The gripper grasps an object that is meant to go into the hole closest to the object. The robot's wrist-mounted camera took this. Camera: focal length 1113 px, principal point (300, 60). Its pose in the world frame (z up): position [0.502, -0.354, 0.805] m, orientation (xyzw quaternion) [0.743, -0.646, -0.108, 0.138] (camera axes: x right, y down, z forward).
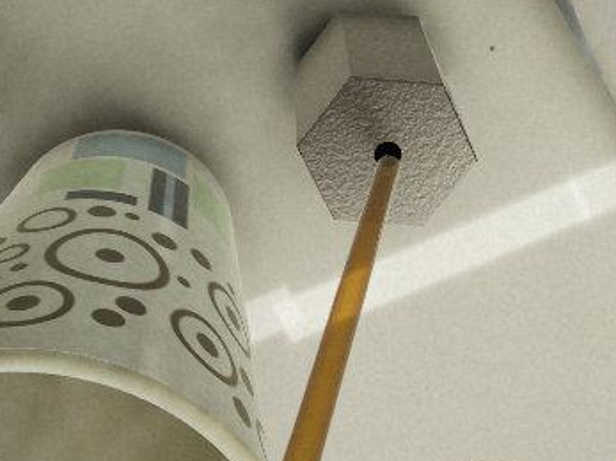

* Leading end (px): (389, 164)
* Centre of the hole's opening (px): (387, 154)
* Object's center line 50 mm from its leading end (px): (351, 292)
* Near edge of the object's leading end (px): (387, 153)
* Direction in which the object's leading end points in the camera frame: [0.20, -0.33, 0.92]
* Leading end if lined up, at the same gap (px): (389, 162)
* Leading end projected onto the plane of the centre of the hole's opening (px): (387, 156)

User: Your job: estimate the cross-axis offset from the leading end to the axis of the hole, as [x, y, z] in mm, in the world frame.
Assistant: [0.4, 0.0, 0.0]

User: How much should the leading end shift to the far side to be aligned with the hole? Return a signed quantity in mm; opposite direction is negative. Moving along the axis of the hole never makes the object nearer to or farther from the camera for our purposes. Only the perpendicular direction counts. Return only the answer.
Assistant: 0

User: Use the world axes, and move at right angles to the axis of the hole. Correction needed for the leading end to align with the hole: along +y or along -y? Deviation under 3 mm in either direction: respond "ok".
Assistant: ok

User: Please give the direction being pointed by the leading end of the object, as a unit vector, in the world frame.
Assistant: [0.02, -0.21, -0.98]

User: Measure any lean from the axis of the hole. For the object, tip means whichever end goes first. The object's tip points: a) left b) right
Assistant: b

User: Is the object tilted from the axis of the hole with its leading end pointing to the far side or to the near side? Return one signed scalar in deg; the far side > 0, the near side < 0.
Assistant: 3

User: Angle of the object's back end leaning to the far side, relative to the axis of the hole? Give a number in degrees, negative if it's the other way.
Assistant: -3
